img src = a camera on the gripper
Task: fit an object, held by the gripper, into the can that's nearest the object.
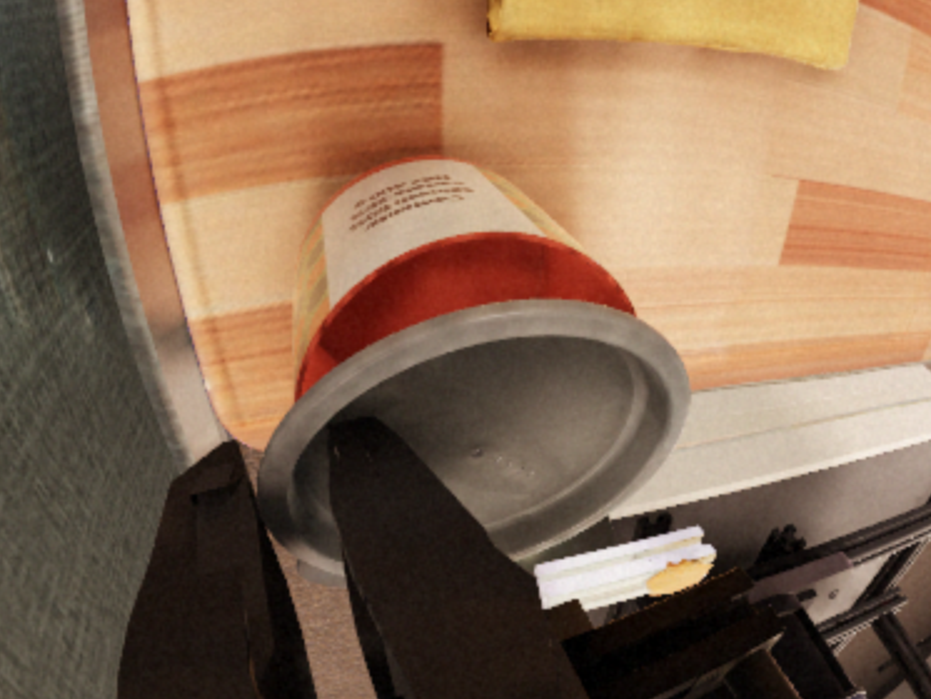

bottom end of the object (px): [475, 447]
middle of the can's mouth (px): [479, 405]
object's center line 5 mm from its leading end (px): [484, 473]
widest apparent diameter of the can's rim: 348 px
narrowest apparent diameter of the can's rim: 274 px
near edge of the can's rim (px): [418, 253]
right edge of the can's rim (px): [638, 341]
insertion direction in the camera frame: [-0.26, -0.65, 0.71]
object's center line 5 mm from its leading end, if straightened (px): [483, 468]
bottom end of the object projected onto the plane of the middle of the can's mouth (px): [456, 398]
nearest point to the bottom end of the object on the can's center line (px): [500, 454]
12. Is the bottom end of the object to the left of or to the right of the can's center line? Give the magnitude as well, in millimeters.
3.2 mm left
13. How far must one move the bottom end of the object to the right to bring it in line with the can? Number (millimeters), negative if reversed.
3.2
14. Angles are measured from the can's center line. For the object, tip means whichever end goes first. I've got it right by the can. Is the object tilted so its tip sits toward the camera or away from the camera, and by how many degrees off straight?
Tip toward the camera, 13°
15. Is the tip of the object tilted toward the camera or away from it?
toward
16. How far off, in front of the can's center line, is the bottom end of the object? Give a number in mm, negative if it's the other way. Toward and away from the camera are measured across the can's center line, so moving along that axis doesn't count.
3.6
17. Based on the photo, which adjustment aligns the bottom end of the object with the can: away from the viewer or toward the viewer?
away
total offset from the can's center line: 4.8 mm
